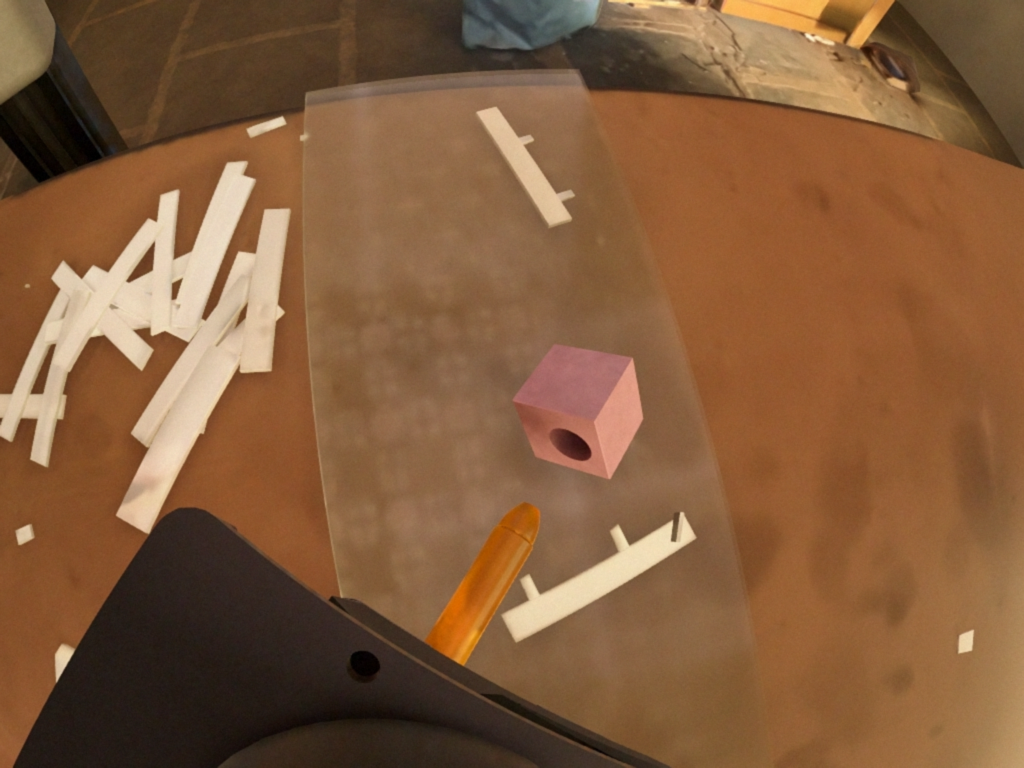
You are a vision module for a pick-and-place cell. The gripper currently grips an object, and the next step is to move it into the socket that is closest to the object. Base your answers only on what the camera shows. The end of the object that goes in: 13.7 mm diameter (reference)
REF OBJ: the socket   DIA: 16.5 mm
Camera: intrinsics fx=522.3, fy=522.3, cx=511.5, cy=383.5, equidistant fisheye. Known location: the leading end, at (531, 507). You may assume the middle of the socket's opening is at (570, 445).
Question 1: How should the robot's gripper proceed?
Swing the object's rear end 3.2° left and 5.2° toward the camera, pivoting on its leading end. Then push it straight in.
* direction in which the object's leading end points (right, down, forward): [0.49, -0.75, 0.45]
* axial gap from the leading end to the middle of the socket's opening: 0.027 m
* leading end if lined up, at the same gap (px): (530, 506)
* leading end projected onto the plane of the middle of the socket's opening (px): (571, 445)
